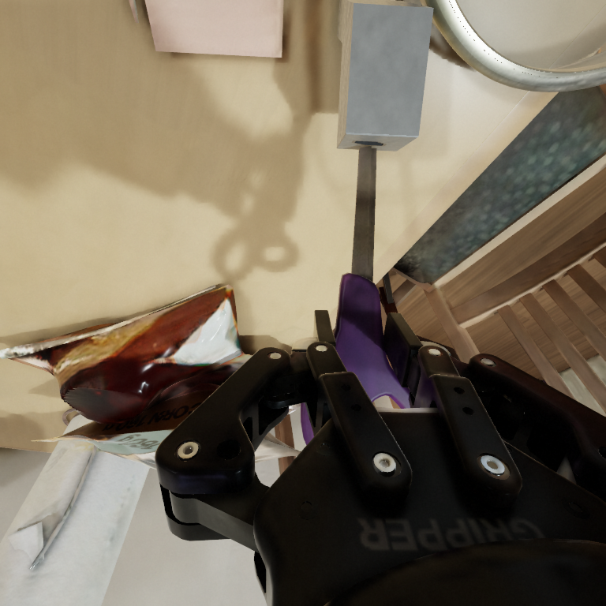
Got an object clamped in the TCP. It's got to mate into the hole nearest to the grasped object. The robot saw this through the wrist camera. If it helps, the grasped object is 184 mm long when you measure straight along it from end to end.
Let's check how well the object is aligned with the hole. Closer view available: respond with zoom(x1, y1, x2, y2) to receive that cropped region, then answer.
zoom(320, 110, 440, 230)
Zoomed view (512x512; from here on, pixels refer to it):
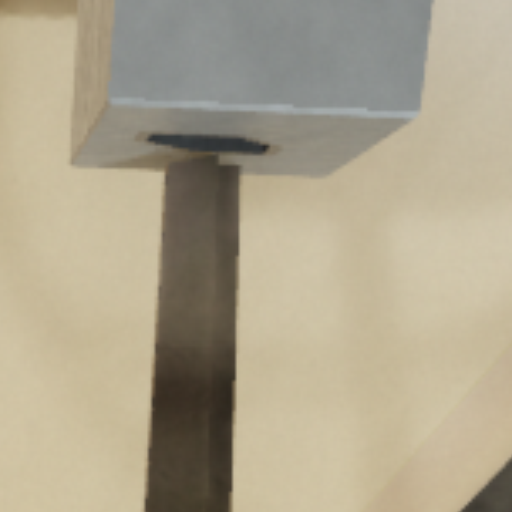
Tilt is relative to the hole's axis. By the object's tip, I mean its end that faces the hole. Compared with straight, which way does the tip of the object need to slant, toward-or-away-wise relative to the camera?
Toward the camera
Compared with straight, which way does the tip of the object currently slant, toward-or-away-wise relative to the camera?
Away from the camera
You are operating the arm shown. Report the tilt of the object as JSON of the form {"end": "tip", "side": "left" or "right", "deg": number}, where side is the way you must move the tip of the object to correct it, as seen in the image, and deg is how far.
{"end": "tip", "side": "right", "deg": 3}
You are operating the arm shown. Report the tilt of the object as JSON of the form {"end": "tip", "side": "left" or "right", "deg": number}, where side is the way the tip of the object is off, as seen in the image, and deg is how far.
{"end": "tip", "side": "left", "deg": 3}
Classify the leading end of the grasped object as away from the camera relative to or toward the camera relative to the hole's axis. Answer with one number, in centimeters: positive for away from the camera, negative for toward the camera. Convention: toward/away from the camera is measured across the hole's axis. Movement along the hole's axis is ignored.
+0.39
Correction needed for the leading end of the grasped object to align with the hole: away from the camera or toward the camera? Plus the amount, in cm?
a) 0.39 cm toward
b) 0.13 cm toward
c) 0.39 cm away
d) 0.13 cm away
a
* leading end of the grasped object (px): (203, 157)
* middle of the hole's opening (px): (208, 144)
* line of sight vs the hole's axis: 78°
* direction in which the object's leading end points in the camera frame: [0.00, -0.99, -0.16]
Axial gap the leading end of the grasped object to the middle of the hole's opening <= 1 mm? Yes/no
yes
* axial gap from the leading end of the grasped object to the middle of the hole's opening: 0.05 cm
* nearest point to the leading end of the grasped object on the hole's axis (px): (208, 149)
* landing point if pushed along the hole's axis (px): (203, 152)
